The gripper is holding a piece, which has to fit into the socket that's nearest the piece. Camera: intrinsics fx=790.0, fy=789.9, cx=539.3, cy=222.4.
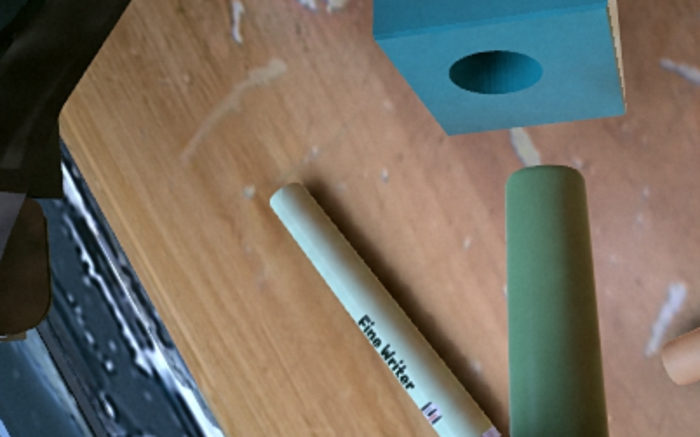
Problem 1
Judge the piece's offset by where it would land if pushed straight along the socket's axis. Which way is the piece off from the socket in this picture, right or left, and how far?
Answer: Right, 5.2 mm
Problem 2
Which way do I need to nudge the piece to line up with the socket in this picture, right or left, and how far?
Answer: Left, 5.2 mm
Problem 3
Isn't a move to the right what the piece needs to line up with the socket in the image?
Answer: No
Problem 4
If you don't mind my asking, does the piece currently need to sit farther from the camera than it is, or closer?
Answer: farther
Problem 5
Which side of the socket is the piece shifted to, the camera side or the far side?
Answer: The camera side, 2.1 mm.
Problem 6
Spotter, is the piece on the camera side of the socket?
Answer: Yes
